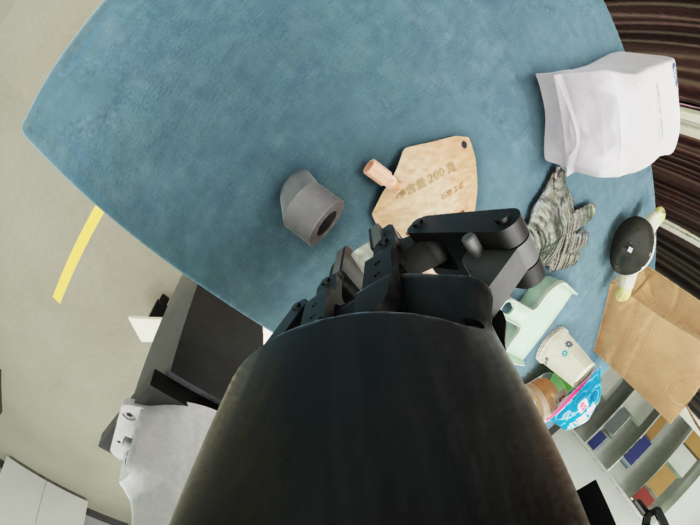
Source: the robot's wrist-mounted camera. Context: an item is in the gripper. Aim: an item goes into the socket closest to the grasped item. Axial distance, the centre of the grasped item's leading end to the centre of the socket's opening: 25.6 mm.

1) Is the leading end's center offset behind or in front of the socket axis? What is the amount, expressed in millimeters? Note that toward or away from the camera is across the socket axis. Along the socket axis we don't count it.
Can't tell exactly from this view: probably between 7.0 mm in front and 3.0 mm behind. A closer look or another angle would help.

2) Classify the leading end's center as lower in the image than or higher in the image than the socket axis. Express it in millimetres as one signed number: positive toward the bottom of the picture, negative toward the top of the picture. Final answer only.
-2.0

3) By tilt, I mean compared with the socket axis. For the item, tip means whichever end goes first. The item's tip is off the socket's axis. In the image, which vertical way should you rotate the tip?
Down

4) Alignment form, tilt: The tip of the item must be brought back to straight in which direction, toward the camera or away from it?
The tip must be brought back 4° away from the camera.

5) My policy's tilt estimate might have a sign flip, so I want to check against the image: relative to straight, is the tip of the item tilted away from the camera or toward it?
The tip is tilted toward the camera.
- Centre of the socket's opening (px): (327, 223)
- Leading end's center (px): (362, 246)
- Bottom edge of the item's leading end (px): (350, 254)
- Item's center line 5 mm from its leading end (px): (367, 253)
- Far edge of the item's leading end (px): (363, 246)
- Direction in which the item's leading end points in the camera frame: [-0.55, -0.83, 0.05]
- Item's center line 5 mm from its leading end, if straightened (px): (369, 251)
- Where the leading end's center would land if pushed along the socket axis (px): (329, 220)
